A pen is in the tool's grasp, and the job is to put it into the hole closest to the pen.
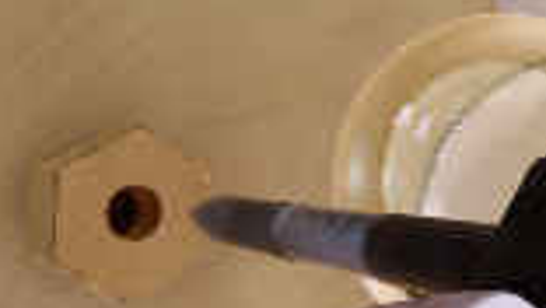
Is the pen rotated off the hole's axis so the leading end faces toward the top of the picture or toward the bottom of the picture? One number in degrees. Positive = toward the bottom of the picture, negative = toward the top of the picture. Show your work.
Leading end at (192, 213)
50 mm back along its center line: (293, 231)
If it were straight, that would be at (284, 219)
The difference has a component of 12.4 px toward the bottom of the picture
At about 6.04 px/mm, that's 12.4 / 6.04 = 2.1 mm
Its tail end leans asin(2.1 / 50) = 2° that way, so its leading end points toward the top of the picture
Answer: -2

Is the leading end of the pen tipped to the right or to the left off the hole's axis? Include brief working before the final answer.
Leading end at (192, 213)
50 mm back along its center line: (293, 231)
If it were straight, that would be at (284, 219)
The difference has a component of 9.9 px to the right
At about 5.46 px/mm, that's 9.9 / 5.46 = 1.8 mm
Its tail end leans asin(1.8 / 50) = 2° that way, so its leading end points to the left
Answer: left
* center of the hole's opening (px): (134, 212)
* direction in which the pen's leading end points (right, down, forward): [-0.54, 0.11, 0.83]
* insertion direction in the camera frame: [-0.51, 0.15, 0.84]
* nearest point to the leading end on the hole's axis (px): (173, 215)
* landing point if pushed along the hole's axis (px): (151, 211)
